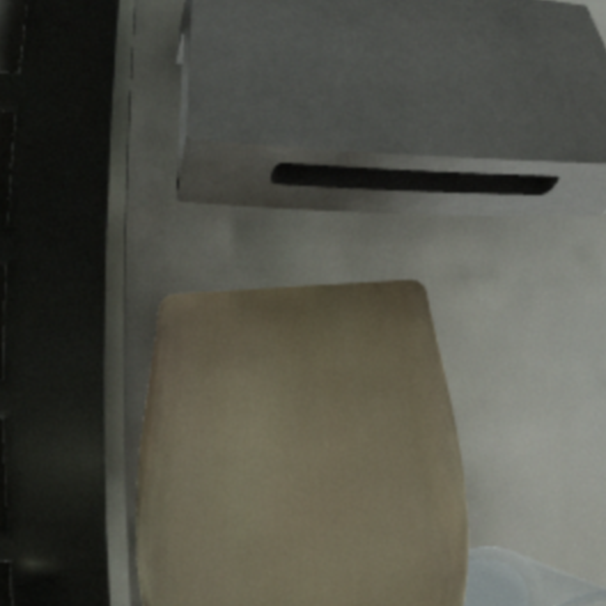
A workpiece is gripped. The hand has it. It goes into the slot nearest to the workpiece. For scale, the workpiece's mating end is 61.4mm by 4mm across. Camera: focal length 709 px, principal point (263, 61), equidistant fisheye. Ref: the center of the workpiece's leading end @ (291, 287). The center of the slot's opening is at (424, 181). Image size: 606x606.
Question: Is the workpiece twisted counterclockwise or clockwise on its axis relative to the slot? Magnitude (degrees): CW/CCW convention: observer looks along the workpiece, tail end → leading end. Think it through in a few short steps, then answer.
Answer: Across its leading end, its midline runs from (172, 293) to (412, 278)
Matched to the slot, that would run from (170, 275) to (406, 295)
So it's rolled about 15° counterclockwise
Answer: Counterclockwise, 15 deg
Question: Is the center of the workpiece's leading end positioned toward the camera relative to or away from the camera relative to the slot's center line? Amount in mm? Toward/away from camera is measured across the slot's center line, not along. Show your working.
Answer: Leading end at (291, 287), slot at (424, 181)
Gap along the axis ≈ 12.4 mm
Pushed straight in, it lands at (288, 239)
Its miss has a component of 40.1 px away from the camera
Scale that way ≈ 2.16 px/mm
Offset = 40.1 / 2.16 = 18.6 mm
Answer: Away, 18.6 mm
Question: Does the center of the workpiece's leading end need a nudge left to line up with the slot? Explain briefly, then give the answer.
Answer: Leading end at (291, 287), slot at (424, 181)
Gap along the axis ≈ 12.4 mm
Pushed straight in, it lands at (288, 239)
Its miss has a component of 141.9 px left
Scale that way ≈ 4.52 px/mm
Offset = 141.9 / 4.52 = 31.4 mm
Answer: No
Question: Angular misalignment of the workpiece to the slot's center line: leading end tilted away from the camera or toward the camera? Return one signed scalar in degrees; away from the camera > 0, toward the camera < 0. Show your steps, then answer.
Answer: If it were straight, the workpiece would be seen about 67° from end-on
It's seen about 55° from end-on
Its tail end leans 67 - 55 = 12° toward the camera, so its leading end points away from the camera
Answer: +12
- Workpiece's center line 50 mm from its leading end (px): (300, 499)
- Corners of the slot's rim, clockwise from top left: (275, 162), (563, 176), (546, 195), (267, 183)
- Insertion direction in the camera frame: [-0.04, -0.75, 0.66]
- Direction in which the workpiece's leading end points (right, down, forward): [-0.01, -0.59, 0.80]
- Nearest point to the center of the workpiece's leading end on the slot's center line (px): (434, 233)
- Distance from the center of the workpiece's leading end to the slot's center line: 36.4 mm
